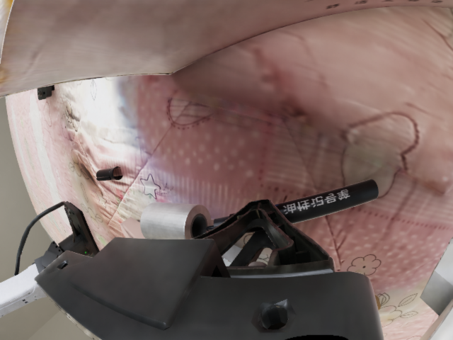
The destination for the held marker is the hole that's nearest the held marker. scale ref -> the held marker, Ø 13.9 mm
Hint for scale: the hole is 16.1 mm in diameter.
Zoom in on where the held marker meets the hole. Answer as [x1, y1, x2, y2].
[160, 180, 260, 280]
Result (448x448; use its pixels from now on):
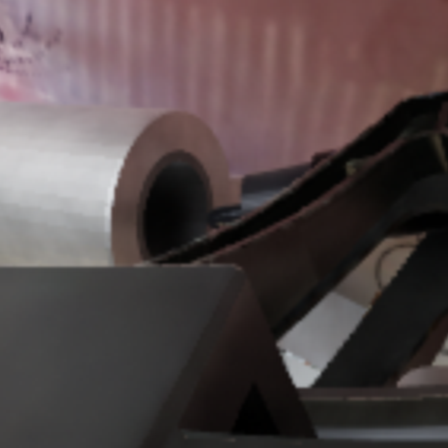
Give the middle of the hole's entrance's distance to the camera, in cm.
12.9 cm
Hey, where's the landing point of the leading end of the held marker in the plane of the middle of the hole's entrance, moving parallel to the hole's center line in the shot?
(194, 219)
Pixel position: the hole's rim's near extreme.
(143, 213)
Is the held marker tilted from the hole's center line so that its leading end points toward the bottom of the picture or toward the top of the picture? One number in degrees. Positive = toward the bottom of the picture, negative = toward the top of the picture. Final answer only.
14
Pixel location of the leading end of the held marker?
(207, 220)
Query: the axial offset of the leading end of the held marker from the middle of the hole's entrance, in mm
2.2
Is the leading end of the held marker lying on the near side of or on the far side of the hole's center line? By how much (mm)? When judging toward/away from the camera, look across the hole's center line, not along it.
4.5 mm to the far side
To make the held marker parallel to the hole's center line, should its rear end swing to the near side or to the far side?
Near side
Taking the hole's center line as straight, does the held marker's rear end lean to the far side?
Yes
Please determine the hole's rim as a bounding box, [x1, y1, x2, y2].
[143, 161, 208, 272]
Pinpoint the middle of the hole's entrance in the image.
(177, 217)
